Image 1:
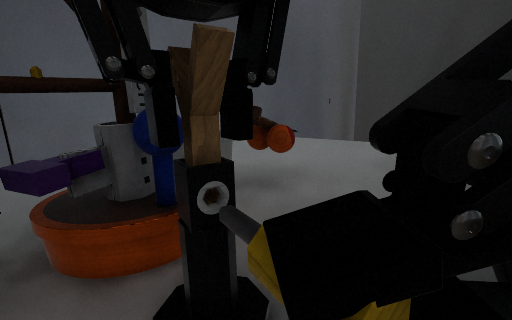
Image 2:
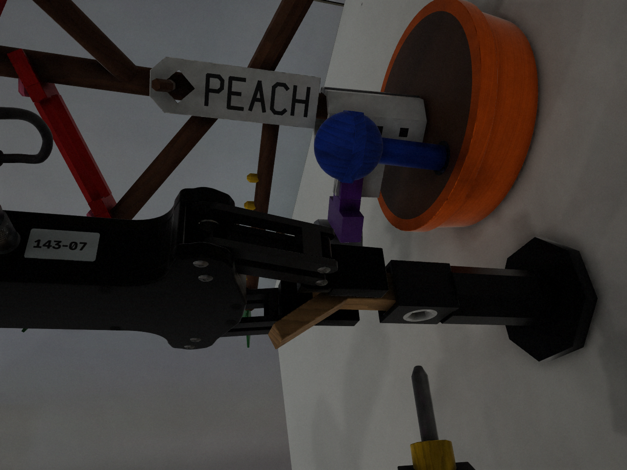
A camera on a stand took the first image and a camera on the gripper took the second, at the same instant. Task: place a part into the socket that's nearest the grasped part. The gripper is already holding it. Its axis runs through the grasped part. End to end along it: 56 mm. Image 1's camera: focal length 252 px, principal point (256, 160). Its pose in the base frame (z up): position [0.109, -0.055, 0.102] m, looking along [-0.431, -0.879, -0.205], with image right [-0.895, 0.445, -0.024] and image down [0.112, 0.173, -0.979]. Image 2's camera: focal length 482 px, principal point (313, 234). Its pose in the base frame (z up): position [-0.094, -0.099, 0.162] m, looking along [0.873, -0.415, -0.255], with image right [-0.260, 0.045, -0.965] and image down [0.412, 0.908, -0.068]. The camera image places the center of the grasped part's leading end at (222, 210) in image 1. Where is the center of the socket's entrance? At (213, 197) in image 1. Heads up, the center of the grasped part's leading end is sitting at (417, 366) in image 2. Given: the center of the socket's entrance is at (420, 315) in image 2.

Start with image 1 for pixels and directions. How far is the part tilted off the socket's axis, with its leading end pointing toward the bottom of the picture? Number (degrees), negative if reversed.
1

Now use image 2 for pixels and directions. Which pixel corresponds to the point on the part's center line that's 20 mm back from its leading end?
(426, 419)

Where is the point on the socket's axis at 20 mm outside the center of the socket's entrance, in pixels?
(429, 364)

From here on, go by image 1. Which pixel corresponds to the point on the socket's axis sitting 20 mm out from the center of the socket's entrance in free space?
(236, 214)

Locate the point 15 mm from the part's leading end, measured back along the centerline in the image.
(245, 227)

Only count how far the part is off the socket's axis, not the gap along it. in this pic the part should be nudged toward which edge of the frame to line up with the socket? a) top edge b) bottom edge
b

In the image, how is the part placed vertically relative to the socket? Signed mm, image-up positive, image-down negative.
+2.4 mm

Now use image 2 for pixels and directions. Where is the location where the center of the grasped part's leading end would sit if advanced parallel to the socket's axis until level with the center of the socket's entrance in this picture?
(409, 319)

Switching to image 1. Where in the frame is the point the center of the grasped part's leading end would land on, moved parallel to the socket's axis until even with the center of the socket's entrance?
(202, 194)

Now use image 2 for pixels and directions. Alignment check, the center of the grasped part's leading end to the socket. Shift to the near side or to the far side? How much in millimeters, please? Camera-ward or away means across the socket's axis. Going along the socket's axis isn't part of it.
2.9 mm to the near side

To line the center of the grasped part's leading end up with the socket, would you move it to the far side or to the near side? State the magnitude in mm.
2.9 mm to the near side

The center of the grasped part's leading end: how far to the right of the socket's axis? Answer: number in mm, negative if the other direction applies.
-4.5
